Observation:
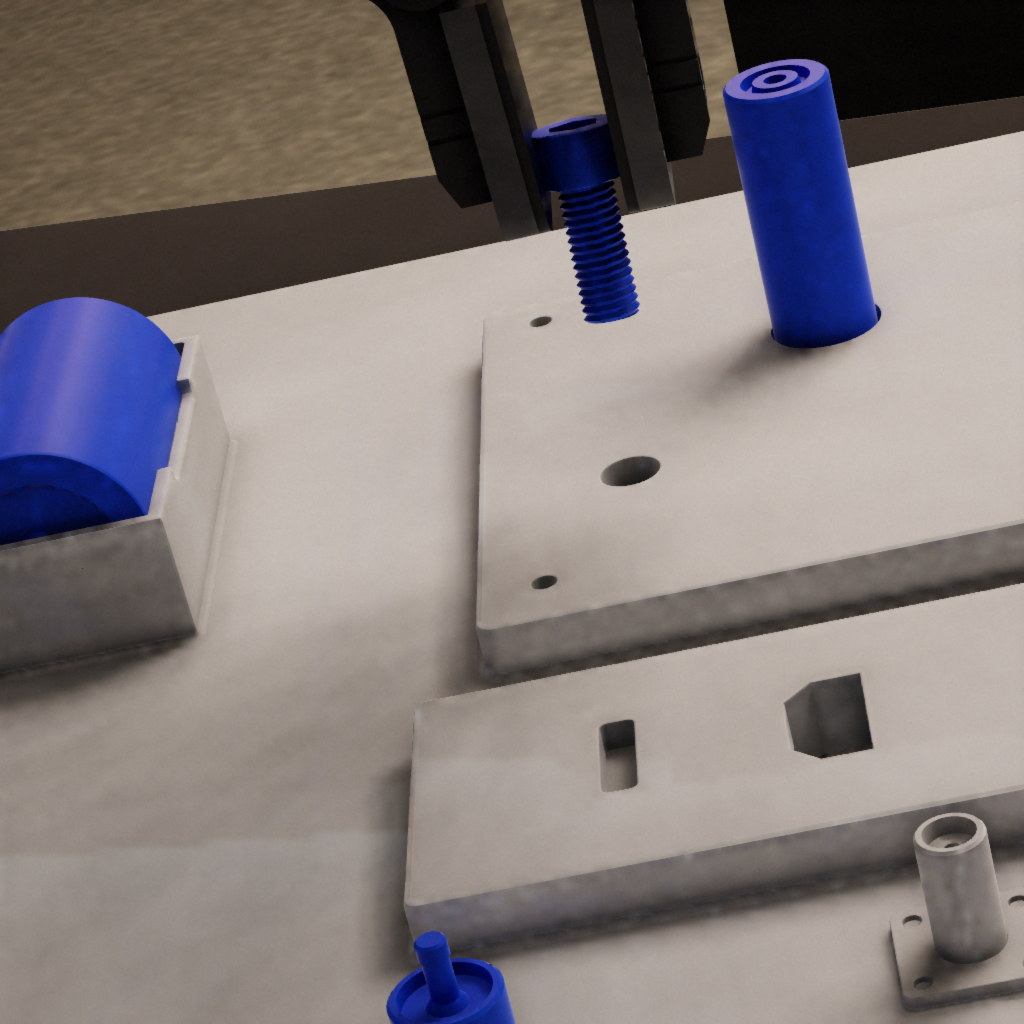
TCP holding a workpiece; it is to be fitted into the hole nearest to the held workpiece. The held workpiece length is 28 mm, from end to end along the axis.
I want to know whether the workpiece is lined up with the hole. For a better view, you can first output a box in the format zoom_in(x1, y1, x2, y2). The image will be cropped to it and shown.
zoom_in(340, 30, 840, 530)
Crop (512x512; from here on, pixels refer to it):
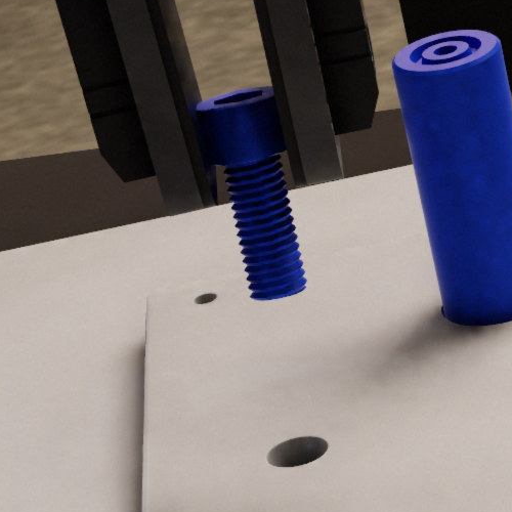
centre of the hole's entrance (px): (296, 451)
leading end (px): (279, 292)
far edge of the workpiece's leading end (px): (277, 286)
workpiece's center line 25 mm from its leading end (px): (242, 119)
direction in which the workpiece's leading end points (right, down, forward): [0.21, 0.94, 0.27]
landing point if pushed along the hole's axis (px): (317, 454)
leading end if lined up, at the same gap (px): (258, 289)
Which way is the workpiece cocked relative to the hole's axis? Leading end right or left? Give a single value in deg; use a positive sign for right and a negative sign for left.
-1
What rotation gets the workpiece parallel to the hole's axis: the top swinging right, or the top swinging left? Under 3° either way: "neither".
neither
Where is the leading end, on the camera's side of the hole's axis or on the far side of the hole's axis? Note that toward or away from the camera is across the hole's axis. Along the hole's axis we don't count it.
camera's side
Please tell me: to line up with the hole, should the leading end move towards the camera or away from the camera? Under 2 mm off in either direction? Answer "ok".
away
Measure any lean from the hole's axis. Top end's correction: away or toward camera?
toward
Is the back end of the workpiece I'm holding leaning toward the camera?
No.
